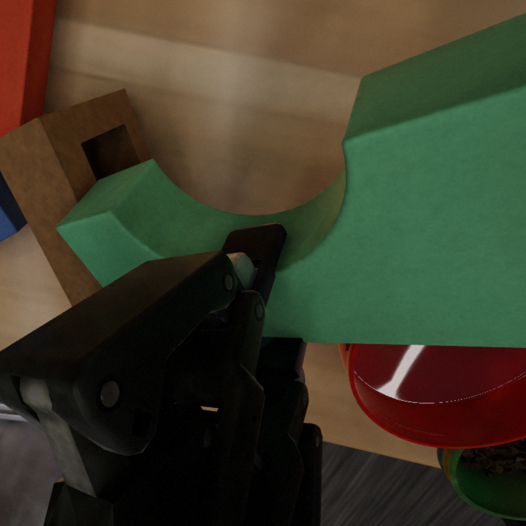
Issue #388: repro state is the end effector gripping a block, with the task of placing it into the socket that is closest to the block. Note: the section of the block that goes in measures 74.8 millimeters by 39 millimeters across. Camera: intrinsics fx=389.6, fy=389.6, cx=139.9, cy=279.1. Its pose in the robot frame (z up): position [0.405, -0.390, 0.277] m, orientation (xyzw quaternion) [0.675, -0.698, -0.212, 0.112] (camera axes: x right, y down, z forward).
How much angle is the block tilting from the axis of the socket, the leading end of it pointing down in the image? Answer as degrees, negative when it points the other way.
1
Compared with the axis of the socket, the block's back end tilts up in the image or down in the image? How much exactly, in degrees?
1 deg up
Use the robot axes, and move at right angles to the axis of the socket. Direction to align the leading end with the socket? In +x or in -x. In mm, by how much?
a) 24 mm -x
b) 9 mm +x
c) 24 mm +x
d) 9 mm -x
c
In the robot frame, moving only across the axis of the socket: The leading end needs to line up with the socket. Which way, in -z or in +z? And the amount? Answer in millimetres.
30 mm -z
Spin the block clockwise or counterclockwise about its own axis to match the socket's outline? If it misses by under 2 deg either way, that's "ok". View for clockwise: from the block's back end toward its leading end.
Clockwise
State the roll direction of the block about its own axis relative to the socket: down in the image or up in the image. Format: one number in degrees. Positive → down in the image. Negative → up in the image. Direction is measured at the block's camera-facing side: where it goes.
13
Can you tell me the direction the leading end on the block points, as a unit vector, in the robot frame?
[-0.33, 0.82, -0.48]
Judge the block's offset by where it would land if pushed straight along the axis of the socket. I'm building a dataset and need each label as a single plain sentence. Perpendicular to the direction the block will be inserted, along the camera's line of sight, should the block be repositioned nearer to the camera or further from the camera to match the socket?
It should be repositioned further from the camera.
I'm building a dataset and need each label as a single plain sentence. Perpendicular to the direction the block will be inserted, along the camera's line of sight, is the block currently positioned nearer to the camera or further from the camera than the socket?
It is positioned nearer to the camera.
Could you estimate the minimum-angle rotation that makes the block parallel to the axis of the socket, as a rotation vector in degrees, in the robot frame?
[4, 0, -2]
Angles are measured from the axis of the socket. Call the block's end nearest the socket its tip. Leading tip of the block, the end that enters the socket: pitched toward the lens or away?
Away
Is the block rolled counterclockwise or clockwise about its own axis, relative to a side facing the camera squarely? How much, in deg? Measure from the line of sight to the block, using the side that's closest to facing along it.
36 deg counterclockwise
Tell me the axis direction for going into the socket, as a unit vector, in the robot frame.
[-0.29, 0.86, -0.42]
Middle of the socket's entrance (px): (132, 200)
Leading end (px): (120, 261)
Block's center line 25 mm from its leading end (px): (158, 255)
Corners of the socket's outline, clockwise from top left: (80, 143), (125, 123), (172, 244), (139, 277)
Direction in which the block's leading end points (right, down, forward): [-0.73, 0.08, 0.68]
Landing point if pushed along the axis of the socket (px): (113, 262)
